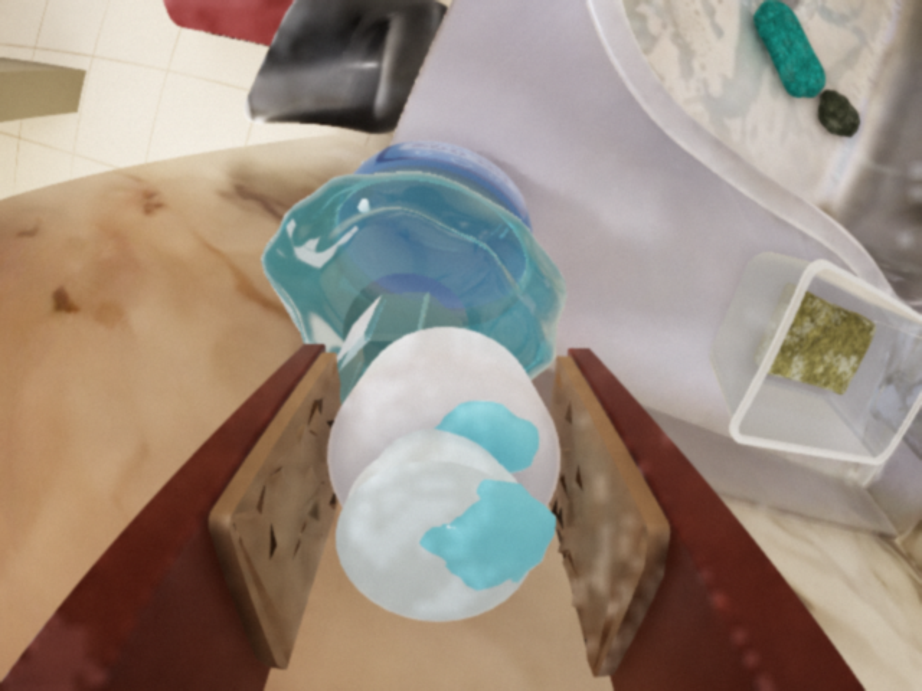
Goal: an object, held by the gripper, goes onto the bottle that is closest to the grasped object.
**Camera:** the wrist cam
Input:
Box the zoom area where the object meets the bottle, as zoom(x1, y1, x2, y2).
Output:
zoom(170, 141, 720, 691)
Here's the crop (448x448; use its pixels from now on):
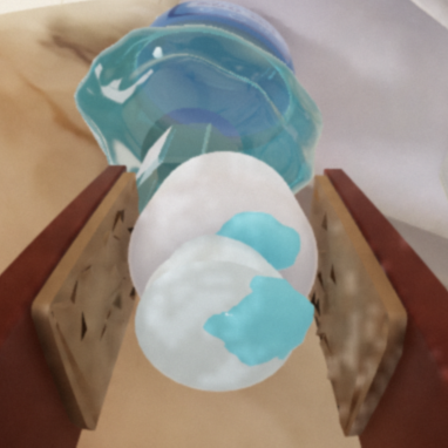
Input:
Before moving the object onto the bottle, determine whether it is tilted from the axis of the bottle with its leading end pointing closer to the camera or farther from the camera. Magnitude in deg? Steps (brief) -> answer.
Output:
If it were straight, the object would be seen about 35° from end-on
It's seen about 19° from end-on
Its rear end leans 35 - 19 = 16° closer to the camera, so its leading end points farther from the camera
Answer: Farther, 16 degrees
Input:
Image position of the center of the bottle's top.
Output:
[185, 205]
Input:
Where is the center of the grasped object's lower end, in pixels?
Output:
[224, 225]
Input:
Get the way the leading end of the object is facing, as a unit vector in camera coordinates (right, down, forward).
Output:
[-0.02, -0.18, 0.98]
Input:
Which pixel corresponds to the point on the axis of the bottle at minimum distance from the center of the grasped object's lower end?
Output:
[181, 222]
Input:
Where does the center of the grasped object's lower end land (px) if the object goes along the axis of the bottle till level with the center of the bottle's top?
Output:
[225, 207]
